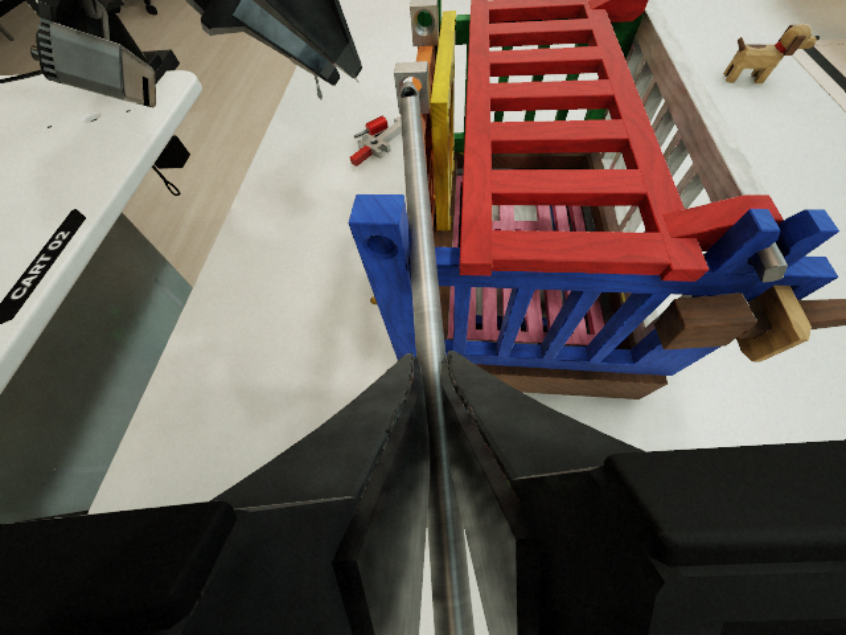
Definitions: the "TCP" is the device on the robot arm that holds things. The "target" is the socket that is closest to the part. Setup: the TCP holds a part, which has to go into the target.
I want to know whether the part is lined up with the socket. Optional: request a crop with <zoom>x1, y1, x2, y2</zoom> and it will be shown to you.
<zoom>340, 0, 480, 140</zoom>
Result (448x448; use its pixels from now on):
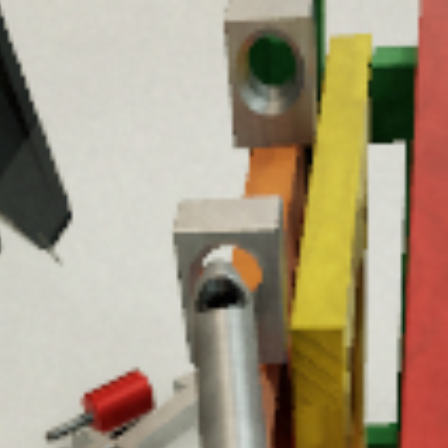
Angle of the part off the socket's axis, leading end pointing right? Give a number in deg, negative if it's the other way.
-10
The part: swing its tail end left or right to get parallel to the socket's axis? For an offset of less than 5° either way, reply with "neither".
left
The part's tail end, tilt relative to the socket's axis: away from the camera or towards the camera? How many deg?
away, 2°
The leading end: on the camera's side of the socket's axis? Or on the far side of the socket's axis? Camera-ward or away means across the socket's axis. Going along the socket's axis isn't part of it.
camera's side
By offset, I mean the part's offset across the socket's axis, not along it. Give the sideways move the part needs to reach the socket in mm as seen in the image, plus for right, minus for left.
+1.7 mm
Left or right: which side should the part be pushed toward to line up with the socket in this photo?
right
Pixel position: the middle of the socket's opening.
(230, 287)
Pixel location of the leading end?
(219, 275)
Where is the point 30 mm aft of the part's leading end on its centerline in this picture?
(232, 430)
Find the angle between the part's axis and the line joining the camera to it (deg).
31°
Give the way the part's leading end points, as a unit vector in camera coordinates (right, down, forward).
[-0.07, -0.91, 0.42]
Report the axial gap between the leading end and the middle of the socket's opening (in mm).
4.0 mm
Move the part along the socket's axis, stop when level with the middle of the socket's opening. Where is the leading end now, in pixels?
(222, 259)
